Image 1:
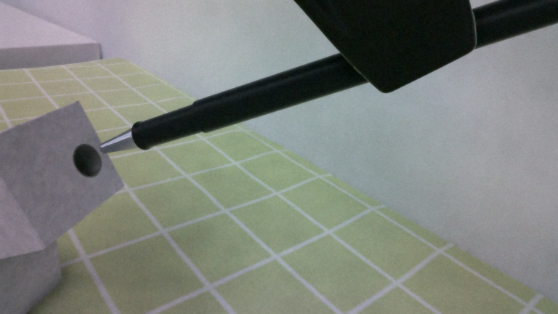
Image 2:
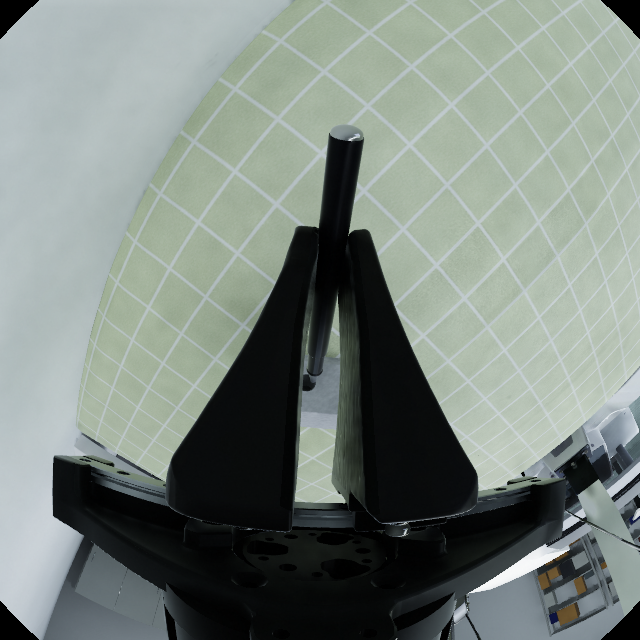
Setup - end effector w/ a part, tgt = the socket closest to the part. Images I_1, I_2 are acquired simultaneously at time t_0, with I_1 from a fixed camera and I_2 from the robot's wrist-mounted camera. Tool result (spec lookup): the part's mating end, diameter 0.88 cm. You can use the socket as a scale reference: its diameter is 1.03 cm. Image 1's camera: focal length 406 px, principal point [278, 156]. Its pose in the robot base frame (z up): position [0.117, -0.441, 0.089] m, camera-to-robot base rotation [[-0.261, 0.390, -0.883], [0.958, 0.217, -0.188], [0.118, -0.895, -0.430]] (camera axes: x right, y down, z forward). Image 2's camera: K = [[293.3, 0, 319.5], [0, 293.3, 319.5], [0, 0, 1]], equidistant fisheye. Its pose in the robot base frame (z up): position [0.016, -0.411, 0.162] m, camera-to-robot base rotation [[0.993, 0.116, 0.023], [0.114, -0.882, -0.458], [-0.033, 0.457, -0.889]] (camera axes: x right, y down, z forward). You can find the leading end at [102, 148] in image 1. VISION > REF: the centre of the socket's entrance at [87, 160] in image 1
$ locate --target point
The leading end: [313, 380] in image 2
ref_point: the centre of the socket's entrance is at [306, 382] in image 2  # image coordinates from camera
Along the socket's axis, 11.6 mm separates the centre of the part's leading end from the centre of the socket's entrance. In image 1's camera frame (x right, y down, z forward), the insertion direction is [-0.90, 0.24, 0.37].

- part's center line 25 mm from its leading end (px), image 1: [168, 127]
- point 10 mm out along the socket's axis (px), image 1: [110, 153]
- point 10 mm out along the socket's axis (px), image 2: [307, 376]
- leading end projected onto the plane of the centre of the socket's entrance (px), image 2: [311, 387]
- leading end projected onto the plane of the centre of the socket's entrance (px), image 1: [75, 157]
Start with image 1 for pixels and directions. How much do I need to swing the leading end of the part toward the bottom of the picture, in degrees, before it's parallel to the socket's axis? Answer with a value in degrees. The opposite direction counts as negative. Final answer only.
0
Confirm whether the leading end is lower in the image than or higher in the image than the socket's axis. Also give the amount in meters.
0.0022 m higher
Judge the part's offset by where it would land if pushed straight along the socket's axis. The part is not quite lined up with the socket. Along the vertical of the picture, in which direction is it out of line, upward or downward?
Upward
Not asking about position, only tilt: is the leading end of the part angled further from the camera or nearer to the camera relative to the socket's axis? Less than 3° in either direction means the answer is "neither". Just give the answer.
neither
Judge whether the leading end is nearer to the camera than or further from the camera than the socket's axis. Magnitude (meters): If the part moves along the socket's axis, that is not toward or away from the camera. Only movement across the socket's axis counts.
0.0040 m nearer
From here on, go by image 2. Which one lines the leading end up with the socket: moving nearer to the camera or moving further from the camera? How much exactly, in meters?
0.0027 m further
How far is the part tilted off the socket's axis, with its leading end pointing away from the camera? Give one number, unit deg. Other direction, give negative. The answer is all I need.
0
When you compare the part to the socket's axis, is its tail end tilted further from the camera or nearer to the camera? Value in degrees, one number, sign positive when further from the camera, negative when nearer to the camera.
0
